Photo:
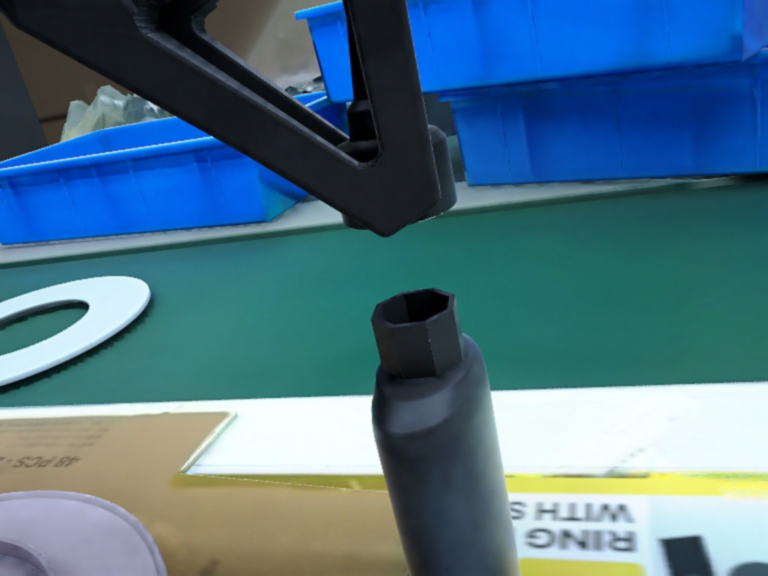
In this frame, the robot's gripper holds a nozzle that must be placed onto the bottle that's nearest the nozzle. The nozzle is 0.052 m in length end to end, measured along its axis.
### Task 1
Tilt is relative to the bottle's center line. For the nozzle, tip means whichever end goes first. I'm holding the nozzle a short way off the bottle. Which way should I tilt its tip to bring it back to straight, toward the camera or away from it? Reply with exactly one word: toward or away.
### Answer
away

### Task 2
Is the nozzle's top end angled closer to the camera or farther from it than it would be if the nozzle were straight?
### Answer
It's angled farther from the camera.

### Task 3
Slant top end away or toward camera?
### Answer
toward

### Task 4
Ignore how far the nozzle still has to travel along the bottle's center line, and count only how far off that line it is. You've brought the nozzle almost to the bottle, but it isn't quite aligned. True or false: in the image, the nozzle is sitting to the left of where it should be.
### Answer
False

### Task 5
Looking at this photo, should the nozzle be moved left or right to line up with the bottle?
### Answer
It should be moved left.
